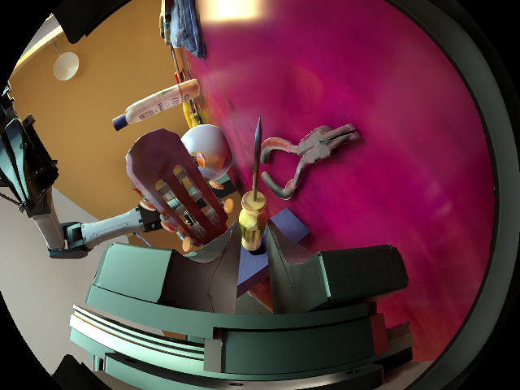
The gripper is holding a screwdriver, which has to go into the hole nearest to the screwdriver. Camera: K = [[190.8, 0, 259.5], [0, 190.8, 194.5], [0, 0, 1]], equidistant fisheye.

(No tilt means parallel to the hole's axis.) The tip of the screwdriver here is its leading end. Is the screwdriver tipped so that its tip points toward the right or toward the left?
Its tip points toward the left.

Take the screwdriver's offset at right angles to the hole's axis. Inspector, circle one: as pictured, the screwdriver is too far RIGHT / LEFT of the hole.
Left

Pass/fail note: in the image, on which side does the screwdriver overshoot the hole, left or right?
Left

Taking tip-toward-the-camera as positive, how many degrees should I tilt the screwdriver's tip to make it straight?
3.4 degrees
